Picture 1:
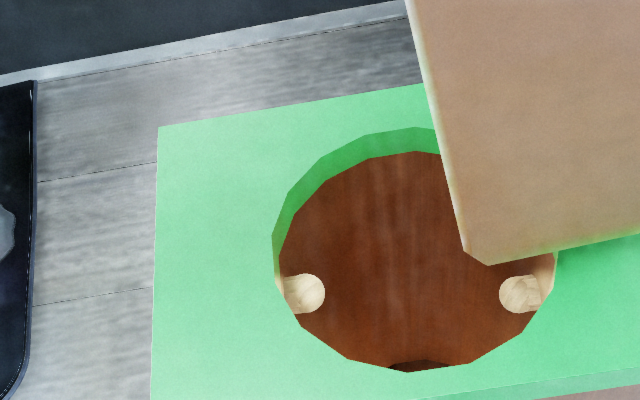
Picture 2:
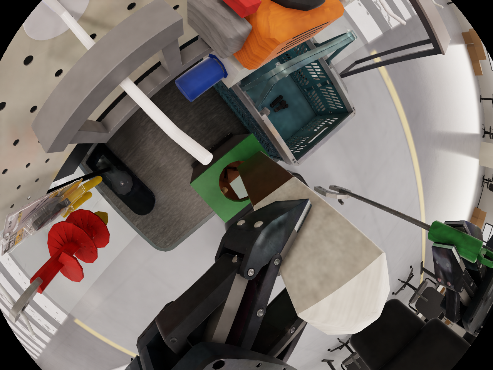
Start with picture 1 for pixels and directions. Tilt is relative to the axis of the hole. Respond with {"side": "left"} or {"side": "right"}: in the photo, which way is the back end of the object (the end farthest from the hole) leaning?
{"side": "left"}

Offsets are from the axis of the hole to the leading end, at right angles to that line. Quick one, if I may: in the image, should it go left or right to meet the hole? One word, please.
left

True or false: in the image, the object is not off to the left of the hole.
True

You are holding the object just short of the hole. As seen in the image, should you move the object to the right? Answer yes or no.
No

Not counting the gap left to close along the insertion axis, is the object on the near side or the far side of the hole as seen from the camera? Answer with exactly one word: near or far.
far

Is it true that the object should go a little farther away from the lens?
No

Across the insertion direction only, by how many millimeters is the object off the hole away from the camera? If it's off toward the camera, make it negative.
+11.7 mm

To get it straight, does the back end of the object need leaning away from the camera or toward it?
Away from the camera
